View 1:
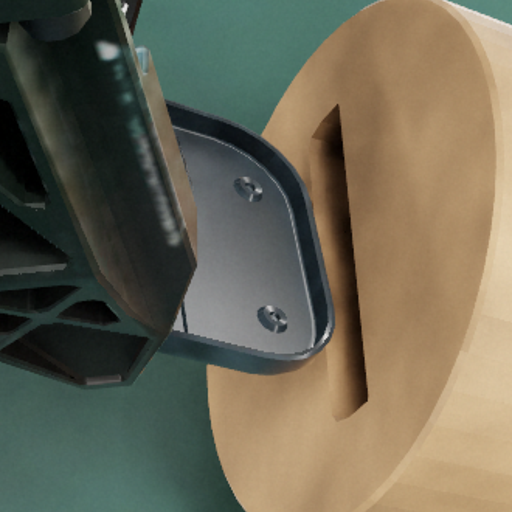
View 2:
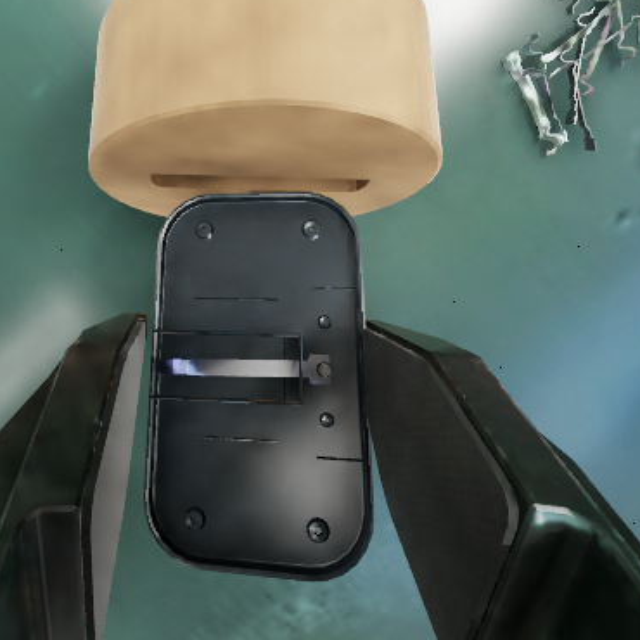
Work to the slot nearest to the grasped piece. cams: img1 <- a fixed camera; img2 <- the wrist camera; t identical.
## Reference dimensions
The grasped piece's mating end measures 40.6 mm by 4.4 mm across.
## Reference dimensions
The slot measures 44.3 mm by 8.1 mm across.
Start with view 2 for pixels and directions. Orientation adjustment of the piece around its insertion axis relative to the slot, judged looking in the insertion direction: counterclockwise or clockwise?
clockwise

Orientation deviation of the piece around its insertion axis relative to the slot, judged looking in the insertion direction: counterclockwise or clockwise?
counterclockwise

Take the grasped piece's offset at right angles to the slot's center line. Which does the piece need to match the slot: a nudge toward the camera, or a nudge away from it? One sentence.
It needs a nudge toward the camera.
